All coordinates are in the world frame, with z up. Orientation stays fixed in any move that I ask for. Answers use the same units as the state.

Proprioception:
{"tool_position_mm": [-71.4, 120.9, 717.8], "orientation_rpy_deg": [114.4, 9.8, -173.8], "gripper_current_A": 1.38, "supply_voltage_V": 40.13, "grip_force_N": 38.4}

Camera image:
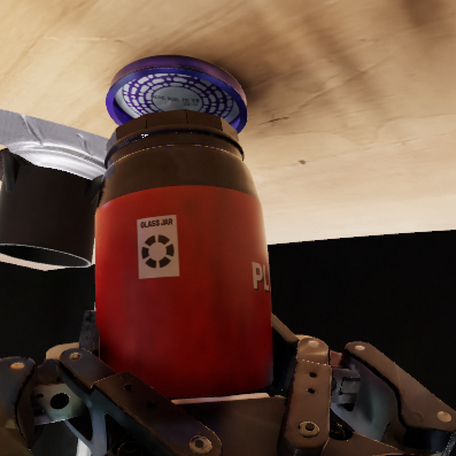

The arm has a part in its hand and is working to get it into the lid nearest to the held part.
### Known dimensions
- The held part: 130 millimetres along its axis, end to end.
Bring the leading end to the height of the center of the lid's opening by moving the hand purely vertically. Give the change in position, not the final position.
[0.0, 0.0, -16.3]
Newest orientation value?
[114.4, 9.8, -173.8]
